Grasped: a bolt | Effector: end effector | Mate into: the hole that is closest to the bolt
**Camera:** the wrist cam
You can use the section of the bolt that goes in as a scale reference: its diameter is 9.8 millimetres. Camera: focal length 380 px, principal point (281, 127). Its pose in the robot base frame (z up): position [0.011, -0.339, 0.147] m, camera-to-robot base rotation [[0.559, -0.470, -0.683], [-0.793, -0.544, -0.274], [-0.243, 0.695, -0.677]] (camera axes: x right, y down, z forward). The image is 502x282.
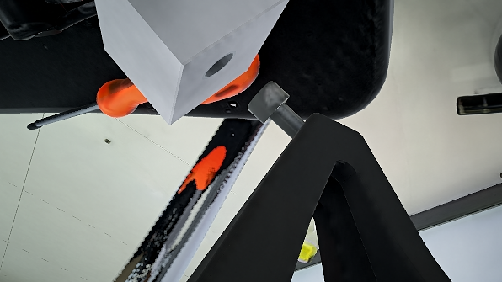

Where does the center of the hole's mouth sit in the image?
(219, 65)
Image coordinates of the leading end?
(259, 94)
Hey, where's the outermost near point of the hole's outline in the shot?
(216, 62)
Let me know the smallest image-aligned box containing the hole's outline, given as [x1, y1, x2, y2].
[204, 53, 233, 77]
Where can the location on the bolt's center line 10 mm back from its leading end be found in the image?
(288, 120)
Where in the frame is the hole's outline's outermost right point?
(233, 53)
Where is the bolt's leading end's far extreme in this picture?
(260, 95)
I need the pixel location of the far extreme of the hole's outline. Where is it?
(222, 68)
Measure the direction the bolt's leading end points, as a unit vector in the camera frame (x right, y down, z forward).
[-0.73, -0.68, 0.01]
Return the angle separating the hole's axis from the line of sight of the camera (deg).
77.1
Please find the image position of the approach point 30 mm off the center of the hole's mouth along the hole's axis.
(288, 146)
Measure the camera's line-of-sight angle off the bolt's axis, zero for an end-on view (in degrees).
83.5
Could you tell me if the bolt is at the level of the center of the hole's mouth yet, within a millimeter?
no
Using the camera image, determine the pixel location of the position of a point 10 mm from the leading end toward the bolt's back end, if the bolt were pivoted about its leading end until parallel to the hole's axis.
(284, 124)
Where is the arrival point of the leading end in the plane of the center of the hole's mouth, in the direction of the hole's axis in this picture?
(222, 50)
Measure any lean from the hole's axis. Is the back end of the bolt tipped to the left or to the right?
right
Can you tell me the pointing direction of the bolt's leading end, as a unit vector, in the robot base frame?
[-0.10, 0.95, -0.30]
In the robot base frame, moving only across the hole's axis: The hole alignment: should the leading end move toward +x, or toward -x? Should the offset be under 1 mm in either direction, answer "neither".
-x
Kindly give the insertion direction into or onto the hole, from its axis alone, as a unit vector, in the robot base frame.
[0.00, 0.93, -0.37]
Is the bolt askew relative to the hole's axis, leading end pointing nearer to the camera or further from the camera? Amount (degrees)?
0.9° further
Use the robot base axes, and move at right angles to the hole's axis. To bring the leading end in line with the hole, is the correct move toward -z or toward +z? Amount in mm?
5.1 mm -z
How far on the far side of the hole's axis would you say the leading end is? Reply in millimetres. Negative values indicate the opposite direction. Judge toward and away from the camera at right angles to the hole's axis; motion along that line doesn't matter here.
-10.6
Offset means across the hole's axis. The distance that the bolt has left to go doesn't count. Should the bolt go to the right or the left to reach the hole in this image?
The left
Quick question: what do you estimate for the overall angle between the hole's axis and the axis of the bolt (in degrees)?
7.1
